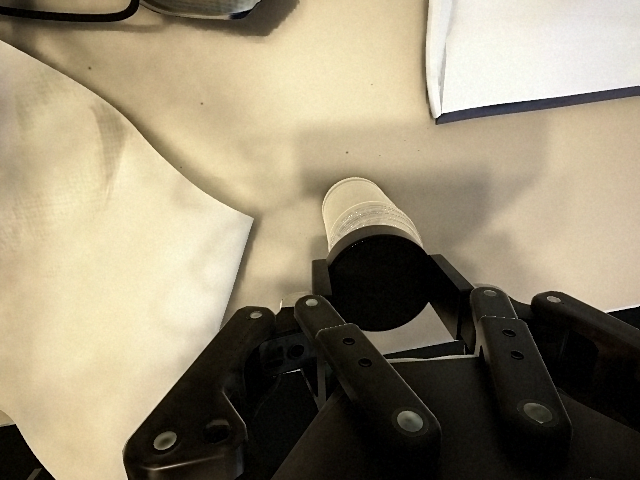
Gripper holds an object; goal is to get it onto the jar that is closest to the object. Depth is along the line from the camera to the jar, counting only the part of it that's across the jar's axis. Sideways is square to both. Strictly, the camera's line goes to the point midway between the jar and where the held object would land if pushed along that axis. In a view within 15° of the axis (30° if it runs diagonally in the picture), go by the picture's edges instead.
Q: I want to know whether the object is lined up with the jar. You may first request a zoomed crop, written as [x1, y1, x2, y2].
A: [280, 190, 450, 360]
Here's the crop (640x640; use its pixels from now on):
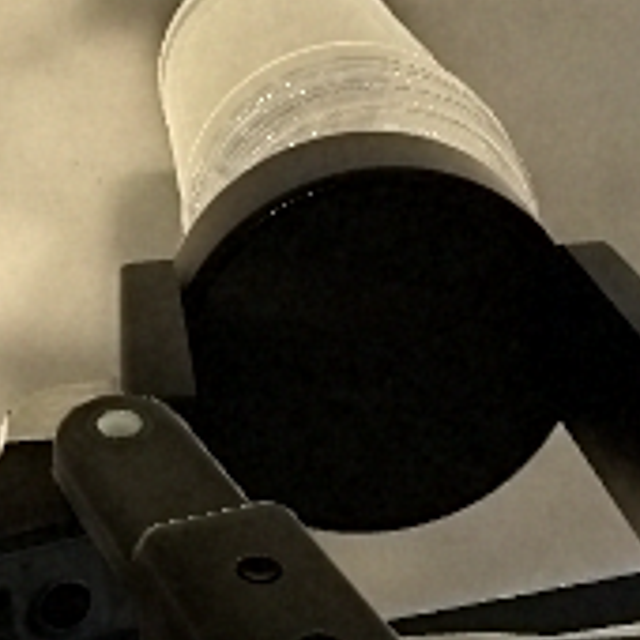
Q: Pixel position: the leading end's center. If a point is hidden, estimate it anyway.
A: [357, 313]
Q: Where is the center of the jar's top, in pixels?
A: [379, 268]
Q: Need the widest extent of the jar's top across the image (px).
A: 333
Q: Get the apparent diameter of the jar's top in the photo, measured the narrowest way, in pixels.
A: 298
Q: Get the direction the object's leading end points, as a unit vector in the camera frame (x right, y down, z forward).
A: [-0.05, -0.38, 0.92]
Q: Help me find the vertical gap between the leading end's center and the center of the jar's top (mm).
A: 4.4
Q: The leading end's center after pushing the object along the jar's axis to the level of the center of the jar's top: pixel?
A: [351, 299]
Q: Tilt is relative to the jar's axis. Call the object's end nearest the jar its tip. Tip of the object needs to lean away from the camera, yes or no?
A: Yes
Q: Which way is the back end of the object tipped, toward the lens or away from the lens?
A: Away from the lens
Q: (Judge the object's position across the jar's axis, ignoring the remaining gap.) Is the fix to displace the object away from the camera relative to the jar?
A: No
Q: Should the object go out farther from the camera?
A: No
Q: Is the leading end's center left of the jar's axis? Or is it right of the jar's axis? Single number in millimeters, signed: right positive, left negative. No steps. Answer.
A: -5.0
